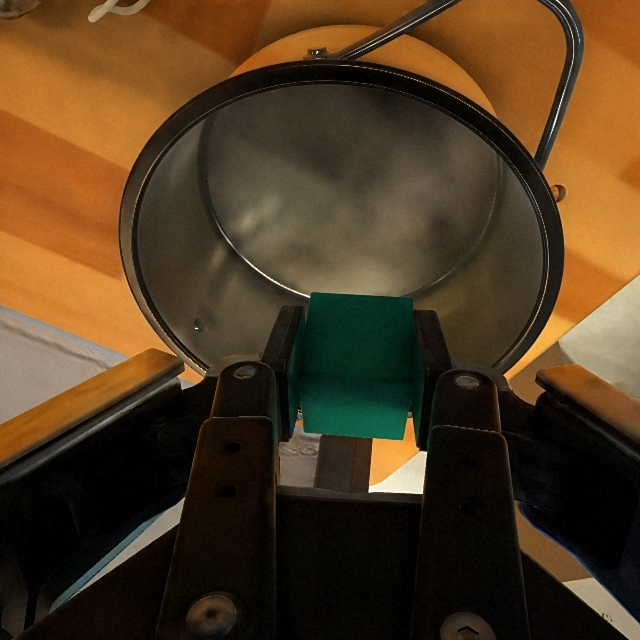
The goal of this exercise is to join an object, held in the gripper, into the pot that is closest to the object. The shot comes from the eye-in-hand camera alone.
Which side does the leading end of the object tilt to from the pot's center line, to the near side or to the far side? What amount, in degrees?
5.7° to the near side
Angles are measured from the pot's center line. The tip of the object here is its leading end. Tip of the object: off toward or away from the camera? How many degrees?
Toward, 5.7°
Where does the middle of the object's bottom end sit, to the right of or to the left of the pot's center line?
right
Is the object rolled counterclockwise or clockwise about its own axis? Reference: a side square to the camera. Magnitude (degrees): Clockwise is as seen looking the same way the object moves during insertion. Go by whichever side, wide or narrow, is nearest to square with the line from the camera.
1.0° counterclockwise
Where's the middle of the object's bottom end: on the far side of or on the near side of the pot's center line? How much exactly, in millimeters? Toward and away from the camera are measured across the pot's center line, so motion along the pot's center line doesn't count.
8.6 mm to the far side
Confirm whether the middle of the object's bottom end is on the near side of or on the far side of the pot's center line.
far side
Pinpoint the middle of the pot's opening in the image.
(331, 294)
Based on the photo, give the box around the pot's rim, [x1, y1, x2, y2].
[133, 84, 545, 416]
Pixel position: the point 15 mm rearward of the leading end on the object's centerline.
(357, 367)
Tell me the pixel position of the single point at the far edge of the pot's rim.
(320, 415)
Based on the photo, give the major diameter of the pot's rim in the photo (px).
413
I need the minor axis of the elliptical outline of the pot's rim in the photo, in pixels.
328
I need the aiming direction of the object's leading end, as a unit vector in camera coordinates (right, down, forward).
[0.11, -0.74, 0.66]
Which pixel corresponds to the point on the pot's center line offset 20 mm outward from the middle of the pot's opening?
(324, 340)
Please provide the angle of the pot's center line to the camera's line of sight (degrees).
39.8
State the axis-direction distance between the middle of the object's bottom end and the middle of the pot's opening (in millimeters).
4.1
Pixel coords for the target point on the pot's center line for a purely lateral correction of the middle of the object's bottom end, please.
(330, 303)
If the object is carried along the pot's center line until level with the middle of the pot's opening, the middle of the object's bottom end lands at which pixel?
(360, 319)
